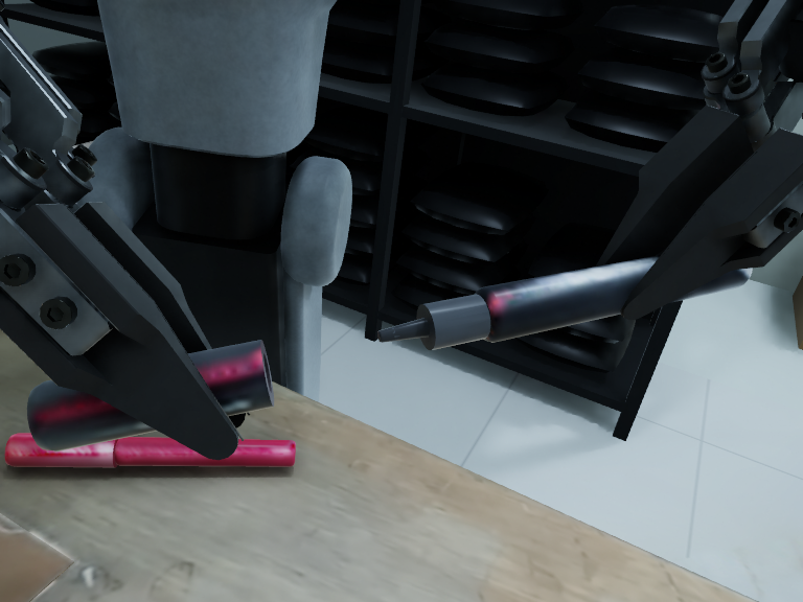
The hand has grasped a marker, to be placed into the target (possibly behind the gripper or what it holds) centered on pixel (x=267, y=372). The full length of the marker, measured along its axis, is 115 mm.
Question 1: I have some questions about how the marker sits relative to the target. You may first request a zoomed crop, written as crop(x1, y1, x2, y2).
crop(170, 260, 460, 550)
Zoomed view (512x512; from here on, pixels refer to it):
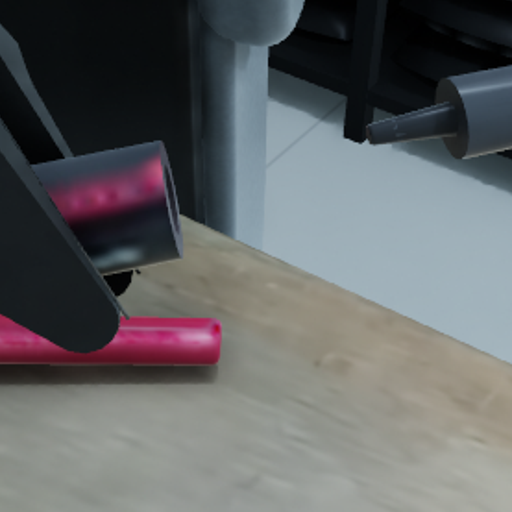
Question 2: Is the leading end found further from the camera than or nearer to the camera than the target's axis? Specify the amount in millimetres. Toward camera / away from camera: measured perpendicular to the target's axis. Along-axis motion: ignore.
Unclear from this view: probably between 3.0 mm further and 14.0 mm further. A closer look or another angle would help.
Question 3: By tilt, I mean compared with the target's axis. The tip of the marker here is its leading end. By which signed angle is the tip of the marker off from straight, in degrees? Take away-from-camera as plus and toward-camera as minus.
-11.0°
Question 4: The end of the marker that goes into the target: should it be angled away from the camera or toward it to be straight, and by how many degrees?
Away from the camera, 11.0°
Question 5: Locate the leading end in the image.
(368, 135)
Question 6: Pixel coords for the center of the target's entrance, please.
(171, 199)
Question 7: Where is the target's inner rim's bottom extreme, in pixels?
(178, 234)
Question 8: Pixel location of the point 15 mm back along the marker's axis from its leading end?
(468, 115)
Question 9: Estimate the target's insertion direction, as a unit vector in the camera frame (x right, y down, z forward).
[-0.97, 0.18, -0.14]
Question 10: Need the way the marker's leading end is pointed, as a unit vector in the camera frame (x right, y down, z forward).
[-0.93, 0.17, -0.33]
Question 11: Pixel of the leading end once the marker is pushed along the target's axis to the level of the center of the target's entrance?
(171, 174)
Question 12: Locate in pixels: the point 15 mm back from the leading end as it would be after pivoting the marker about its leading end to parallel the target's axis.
(474, 114)
